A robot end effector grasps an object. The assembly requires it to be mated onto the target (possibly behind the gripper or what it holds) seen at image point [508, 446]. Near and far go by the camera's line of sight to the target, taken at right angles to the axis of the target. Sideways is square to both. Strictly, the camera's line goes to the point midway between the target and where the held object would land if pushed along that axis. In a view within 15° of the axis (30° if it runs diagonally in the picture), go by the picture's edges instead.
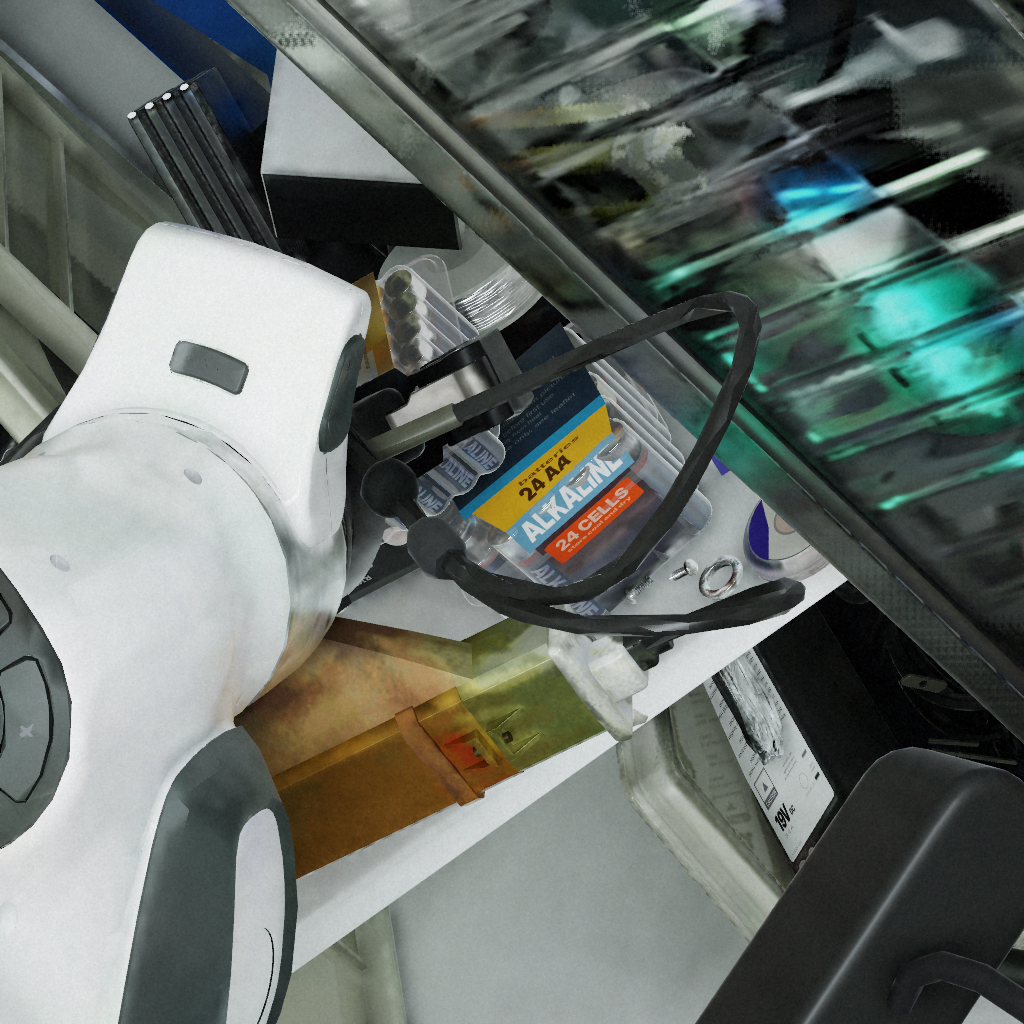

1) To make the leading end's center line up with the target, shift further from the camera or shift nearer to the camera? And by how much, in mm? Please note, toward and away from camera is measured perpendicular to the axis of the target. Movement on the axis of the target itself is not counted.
4.9 mm nearer
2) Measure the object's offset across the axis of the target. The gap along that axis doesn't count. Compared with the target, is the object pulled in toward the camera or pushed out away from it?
Pushed out
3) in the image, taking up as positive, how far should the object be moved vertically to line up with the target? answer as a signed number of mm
+15.7 mm
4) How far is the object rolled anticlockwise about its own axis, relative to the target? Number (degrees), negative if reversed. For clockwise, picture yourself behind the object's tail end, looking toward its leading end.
-15
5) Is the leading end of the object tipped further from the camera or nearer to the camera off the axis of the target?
further
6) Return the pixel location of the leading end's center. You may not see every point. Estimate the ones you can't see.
[424, 436]
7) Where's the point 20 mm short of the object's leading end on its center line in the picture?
[390, 407]
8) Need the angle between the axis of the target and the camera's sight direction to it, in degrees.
55
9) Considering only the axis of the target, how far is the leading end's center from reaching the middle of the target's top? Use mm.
23.9 mm
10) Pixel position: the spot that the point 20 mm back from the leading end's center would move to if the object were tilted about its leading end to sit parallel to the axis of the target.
[384, 402]
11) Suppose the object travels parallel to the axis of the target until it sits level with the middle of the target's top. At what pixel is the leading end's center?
[470, 477]
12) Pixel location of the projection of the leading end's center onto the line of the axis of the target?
[462, 405]
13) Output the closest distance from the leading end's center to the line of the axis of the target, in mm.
16.4
